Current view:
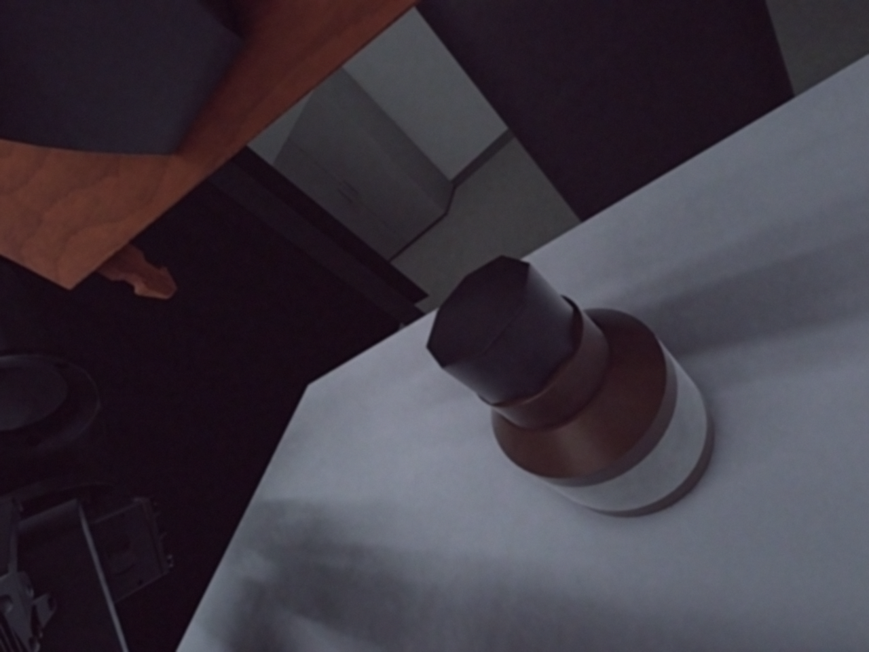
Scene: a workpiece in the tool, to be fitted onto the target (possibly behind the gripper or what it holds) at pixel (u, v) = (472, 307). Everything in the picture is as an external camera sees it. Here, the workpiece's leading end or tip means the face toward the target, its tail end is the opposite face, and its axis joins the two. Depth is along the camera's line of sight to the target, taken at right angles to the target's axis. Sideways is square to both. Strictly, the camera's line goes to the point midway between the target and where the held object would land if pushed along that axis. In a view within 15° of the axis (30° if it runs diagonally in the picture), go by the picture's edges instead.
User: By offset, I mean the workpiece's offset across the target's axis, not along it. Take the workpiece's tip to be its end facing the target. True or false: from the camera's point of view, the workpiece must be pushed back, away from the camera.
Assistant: True

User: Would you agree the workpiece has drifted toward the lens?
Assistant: Yes

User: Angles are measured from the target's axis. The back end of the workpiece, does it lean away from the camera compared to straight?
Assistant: No

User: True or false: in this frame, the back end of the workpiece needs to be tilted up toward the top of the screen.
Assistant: False

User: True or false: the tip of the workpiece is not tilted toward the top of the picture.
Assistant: True
